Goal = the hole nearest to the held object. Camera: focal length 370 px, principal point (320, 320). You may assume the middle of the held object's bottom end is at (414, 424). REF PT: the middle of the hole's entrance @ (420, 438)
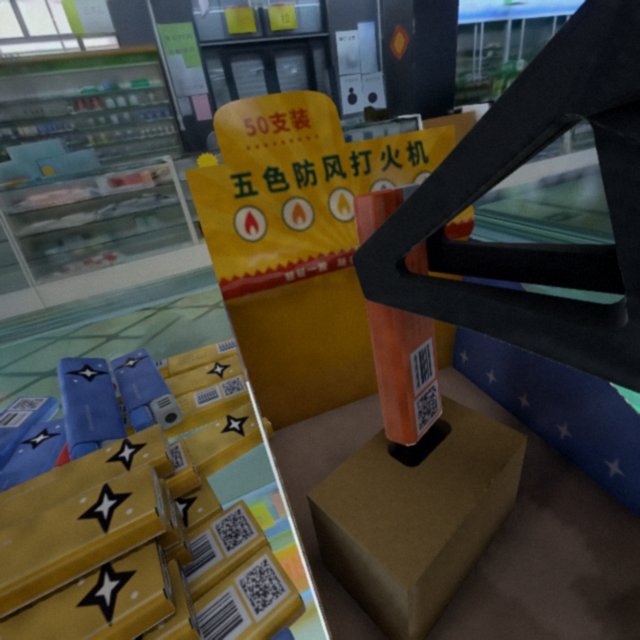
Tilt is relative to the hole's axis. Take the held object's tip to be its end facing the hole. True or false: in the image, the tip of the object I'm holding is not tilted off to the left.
True
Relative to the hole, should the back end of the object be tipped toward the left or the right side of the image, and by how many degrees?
Toward the right side, 5 degrees
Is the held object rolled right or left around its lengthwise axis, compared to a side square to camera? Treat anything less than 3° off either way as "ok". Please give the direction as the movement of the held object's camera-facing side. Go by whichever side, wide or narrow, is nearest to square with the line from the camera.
Left
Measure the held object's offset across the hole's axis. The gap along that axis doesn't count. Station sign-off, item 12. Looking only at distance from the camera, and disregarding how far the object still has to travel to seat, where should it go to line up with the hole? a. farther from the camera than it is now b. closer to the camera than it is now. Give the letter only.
b
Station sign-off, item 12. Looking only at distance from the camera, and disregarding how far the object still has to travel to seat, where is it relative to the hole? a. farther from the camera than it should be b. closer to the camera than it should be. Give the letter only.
a
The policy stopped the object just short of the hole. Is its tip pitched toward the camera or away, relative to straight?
Its tip is pitched toward the camera.
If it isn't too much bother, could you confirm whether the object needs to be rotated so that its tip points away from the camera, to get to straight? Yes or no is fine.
Yes
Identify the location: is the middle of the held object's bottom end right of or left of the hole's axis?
Left
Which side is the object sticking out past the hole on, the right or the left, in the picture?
left
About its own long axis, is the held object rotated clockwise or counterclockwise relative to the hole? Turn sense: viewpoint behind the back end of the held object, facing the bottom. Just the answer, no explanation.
Counterclockwise
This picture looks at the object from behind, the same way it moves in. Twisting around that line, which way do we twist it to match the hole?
Clockwise.
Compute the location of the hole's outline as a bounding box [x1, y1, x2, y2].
[382, 410, 456, 471]
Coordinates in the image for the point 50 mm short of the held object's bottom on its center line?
(398, 292)
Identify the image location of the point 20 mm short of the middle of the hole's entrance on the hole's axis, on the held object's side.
(419, 396)
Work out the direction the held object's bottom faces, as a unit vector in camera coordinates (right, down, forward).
[0.18, 0.94, 0.30]
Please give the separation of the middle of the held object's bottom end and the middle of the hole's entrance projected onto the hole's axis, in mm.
4 mm
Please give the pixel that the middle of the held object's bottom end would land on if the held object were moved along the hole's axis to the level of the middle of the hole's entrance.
(414, 432)
